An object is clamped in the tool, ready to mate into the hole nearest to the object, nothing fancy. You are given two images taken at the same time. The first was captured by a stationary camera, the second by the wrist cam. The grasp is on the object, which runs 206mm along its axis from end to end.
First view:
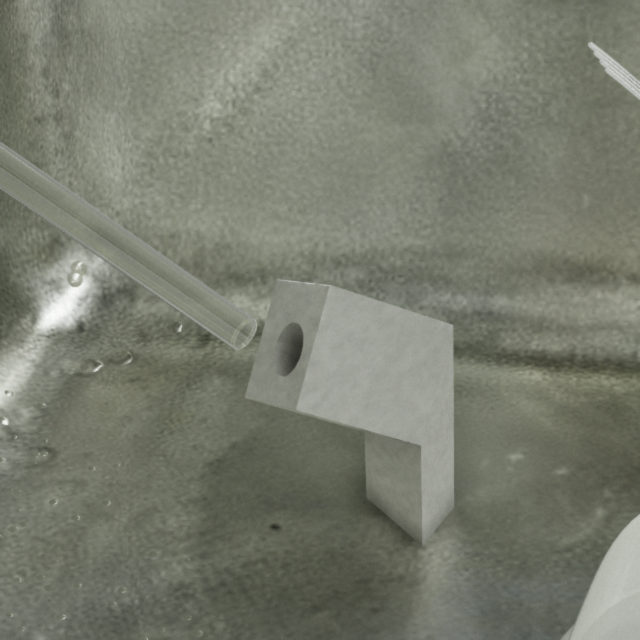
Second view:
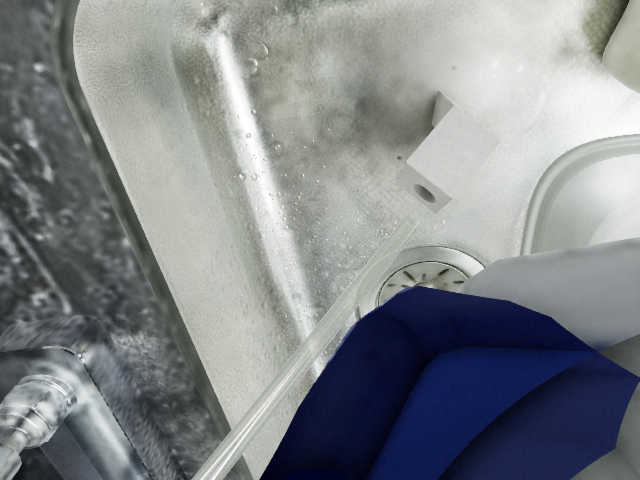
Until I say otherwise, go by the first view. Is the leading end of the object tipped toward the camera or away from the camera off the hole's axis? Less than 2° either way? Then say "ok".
ok
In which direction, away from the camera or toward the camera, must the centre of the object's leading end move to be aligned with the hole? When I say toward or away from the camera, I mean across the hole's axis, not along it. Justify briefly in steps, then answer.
The first view: leading end at (245, 334), hole at (288, 349)
The second view: leading end at (412, 221), hole at (424, 193)
Let g be the gap along the axis, d the offset away from the first view's camera, and s the offset downward in the first view
s ≈ -0.4 mm
In the first view it looks 12.3 mm out along the axis: 0.88 g + 0.48 d = 12.3
In the second view it looks 5.0 mm across the axis (right is positive): -1.0 d - 0.05 s = 5.0
Solving: g = 16.7 mm, d = -5.0 mm
So: Away
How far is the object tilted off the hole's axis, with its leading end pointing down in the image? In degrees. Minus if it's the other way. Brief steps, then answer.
Leading end at (245, 334)
50 mm back along its center line: (102, 236)
If it were straight, that would be at (80, 285)
The difference has a component of 53.1 px up in the image
At about 3.86 px/mm, that's 53.1 / 3.86 = 13.8 mm
Its rear end leans asin(13.8 / 50) = 16° that way, so its leading end points down in the image
So: 16
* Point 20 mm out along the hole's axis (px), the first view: (226, 330)
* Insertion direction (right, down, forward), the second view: [0.65, -0.75, 0.12]
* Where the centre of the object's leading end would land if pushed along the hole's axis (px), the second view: (431, 199)
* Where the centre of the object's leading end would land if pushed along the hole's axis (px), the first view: (297, 350)
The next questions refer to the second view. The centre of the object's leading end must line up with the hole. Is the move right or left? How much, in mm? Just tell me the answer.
Left, 5.0 mm
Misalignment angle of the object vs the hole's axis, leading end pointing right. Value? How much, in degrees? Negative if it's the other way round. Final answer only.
-1
